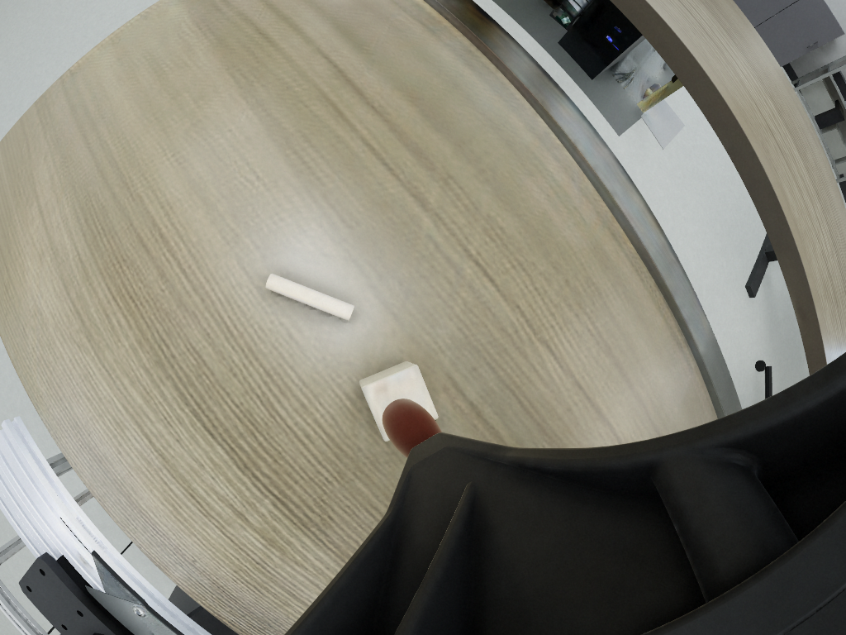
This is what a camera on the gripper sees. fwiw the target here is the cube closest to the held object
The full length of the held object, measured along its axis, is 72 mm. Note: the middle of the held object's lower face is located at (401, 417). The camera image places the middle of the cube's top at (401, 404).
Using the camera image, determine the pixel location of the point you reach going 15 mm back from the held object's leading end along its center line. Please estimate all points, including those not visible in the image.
(411, 429)
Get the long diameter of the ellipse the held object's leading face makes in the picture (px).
41
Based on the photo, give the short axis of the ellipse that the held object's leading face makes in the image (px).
38
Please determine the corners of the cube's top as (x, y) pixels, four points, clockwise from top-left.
(361, 388), (417, 364), (439, 418), (385, 442)
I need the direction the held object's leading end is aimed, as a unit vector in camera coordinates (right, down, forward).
[-0.29, -0.05, 0.95]
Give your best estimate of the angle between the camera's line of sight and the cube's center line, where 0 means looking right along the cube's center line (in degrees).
14
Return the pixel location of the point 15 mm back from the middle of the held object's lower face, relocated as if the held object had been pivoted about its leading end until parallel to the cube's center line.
(408, 426)
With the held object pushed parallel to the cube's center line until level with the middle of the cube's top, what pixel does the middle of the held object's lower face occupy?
(395, 409)
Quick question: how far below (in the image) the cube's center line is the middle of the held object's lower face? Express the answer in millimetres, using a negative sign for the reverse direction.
2
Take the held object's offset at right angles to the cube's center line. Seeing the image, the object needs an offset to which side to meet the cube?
The right
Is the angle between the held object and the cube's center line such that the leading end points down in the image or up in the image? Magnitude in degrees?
5° up
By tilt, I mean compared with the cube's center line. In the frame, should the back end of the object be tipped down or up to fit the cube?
up
